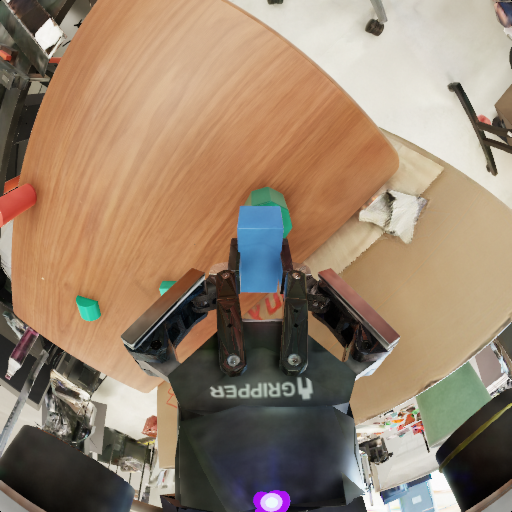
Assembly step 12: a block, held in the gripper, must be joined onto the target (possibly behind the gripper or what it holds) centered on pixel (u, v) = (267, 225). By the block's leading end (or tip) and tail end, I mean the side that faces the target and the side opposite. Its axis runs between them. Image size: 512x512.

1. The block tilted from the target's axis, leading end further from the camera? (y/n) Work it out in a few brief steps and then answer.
Leading end at (259, 239)
20 mm back along its center line: (259, 255)
If it were straight, that would be at (259, 252)
The difference has a component of 3.3 px further from the camera
At about 1.19 px/mm, that's 3.3 / 1.19 = 2.8 mm
Its tail end leans asin(2.8 / 20) = 8° that way, so its leading end points nearer to the camera
Answer: No
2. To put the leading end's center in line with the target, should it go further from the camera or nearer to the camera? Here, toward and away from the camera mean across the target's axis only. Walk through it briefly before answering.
Leading end at (259, 239), target at (267, 225)
Gap along the axis ≈ 6.5 mm
Pushed straight on, it lands at (258, 235)
Its miss has a component of 9.4 px further from the camera
Scale that way ≈ 1.13 px/mm
Offset = 9.4 / 1.13 = 8.3 mm
Answer: Nearer
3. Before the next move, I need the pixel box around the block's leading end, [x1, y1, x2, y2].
[239, 205, 280, 267]
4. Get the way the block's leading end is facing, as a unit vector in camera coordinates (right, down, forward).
[0.00, -0.65, 0.76]
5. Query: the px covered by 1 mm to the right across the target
1.3
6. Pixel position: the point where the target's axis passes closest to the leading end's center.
(268, 228)
